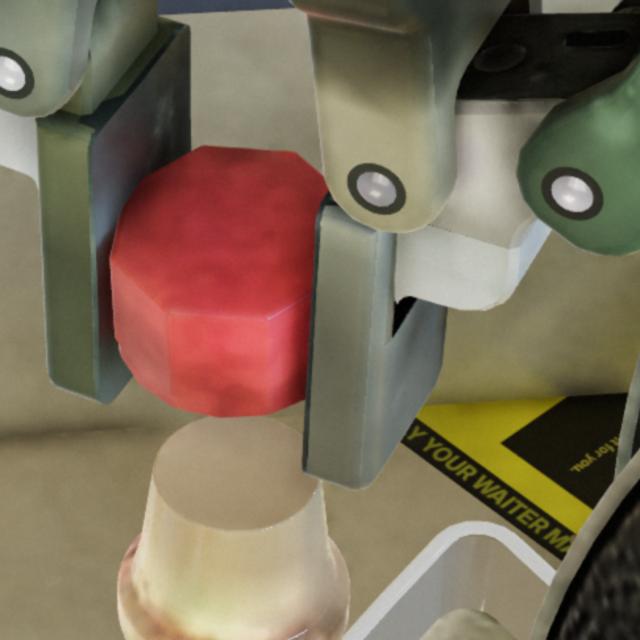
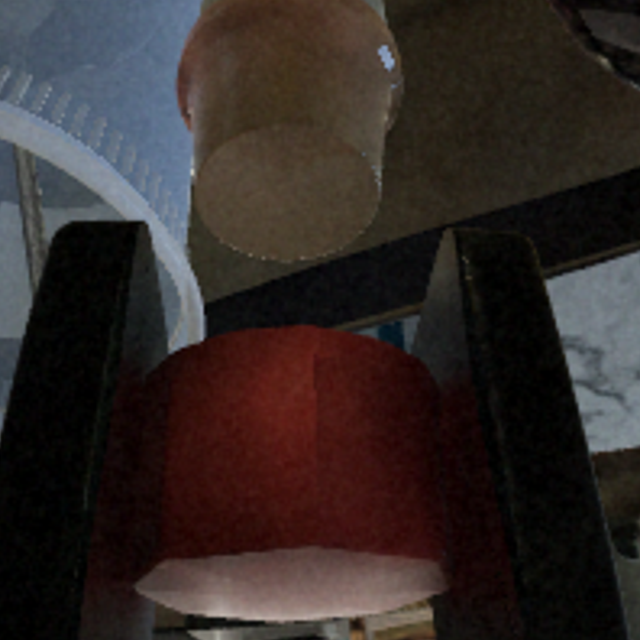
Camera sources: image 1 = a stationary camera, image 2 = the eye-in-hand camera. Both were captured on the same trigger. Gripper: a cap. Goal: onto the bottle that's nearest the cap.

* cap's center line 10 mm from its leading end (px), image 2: (291, 531)
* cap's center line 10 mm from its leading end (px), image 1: (234, 260)
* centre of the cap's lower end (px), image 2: (289, 410)
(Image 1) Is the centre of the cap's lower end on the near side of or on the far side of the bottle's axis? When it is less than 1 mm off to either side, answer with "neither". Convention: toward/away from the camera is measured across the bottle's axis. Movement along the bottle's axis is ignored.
near side
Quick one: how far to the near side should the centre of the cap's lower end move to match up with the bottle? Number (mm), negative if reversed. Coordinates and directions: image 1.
-1.8
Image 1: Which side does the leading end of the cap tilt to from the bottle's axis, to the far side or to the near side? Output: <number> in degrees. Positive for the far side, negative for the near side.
5
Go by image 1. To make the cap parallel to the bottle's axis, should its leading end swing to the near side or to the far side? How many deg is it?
near side, 5 deg
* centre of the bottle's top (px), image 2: (287, 198)
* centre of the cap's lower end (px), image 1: (235, 327)
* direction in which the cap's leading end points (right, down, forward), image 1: [0.03, 0.67, 0.74]
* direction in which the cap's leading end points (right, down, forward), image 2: [-0.06, -0.89, 0.45]
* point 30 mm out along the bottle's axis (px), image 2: (285, 483)
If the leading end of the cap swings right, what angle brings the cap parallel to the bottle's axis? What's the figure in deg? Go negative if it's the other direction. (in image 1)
-2
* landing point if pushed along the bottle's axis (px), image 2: (290, 212)
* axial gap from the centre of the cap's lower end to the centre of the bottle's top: 22.7 mm
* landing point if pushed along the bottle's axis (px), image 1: (232, 482)
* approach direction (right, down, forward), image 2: [-0.06, -0.85, 0.53]
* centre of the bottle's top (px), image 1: (236, 470)
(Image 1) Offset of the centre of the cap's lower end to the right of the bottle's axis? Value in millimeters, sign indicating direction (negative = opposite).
-0.4
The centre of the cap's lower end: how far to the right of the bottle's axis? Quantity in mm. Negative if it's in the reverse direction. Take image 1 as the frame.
-0.4
